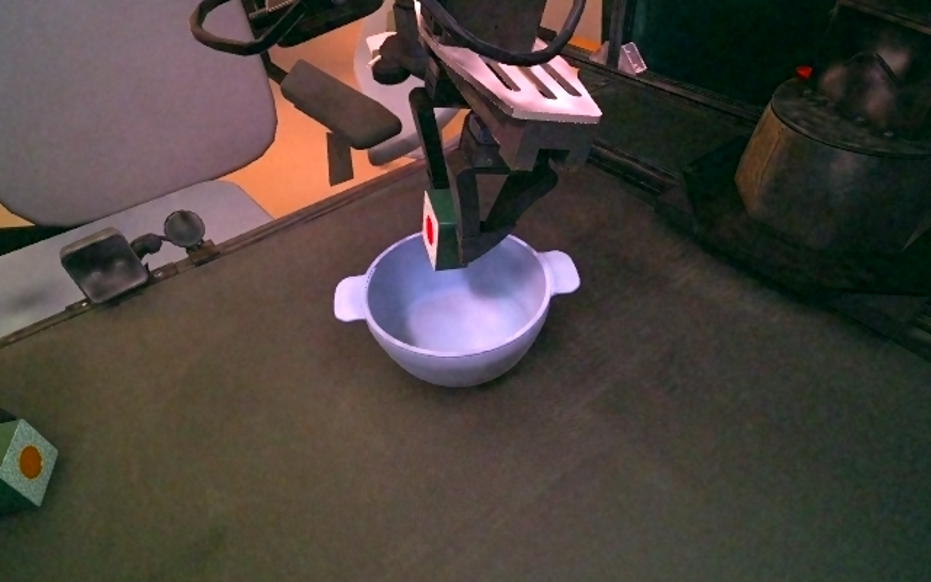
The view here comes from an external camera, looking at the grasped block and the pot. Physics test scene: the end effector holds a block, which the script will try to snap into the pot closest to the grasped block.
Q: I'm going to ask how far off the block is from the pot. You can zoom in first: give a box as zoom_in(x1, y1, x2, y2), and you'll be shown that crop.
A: zoom_in(270, 60, 660, 450)
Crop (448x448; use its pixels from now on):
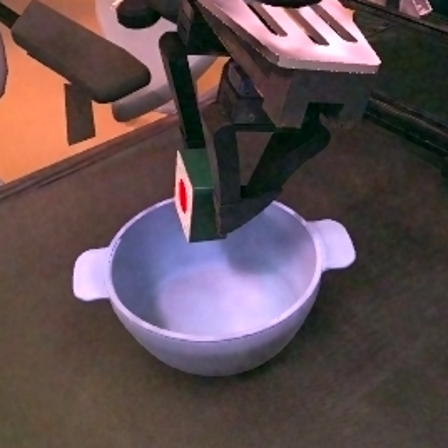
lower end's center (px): (199, 221)
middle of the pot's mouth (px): (212, 256)
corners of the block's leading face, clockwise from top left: (174, 202), (210, 199), (226, 241), (188, 245)
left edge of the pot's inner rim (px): (108, 266)
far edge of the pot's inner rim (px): (205, 194)
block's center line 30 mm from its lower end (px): (203, 178)
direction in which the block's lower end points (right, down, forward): [-0.10, 0.70, 0.70]
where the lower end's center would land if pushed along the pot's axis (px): (201, 238)
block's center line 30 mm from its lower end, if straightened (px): (194, 177)

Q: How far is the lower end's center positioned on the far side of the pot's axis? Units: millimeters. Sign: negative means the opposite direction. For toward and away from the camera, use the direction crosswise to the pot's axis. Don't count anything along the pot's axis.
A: 16.0

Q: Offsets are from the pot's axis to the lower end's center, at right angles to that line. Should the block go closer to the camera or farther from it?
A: Closer

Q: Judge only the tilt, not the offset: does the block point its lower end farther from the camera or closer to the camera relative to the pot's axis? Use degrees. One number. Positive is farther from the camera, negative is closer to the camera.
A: 2.5

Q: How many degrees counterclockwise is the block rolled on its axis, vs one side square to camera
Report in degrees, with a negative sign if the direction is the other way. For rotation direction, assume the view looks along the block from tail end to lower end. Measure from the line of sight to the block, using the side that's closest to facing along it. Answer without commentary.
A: 17.1

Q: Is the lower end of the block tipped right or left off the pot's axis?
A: left

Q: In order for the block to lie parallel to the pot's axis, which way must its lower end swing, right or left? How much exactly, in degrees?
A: right, 9.0°

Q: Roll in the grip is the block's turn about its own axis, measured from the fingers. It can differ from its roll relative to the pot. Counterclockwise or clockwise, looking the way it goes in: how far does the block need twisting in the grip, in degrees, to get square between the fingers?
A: counterclockwise, 3.2 degrees

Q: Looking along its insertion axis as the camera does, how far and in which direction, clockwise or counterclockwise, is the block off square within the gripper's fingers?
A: It's 3.2° clockwise off square in the fingers.
